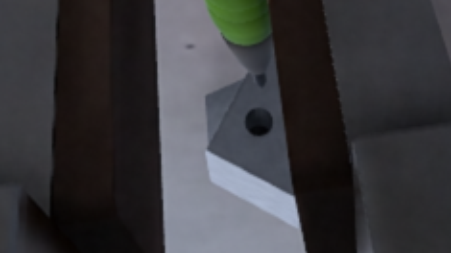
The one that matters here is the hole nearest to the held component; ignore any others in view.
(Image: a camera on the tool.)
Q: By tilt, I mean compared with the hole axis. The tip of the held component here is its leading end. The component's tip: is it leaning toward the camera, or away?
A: toward
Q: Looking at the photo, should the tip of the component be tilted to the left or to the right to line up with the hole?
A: To the left.
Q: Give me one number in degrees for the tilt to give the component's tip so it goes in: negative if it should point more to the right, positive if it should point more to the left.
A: +5°
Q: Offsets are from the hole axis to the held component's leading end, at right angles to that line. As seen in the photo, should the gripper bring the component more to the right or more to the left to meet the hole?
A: It should bring it more to the left.
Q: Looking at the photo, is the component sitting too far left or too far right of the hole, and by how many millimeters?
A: Too far right, 1 mm
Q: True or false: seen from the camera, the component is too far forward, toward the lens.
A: True
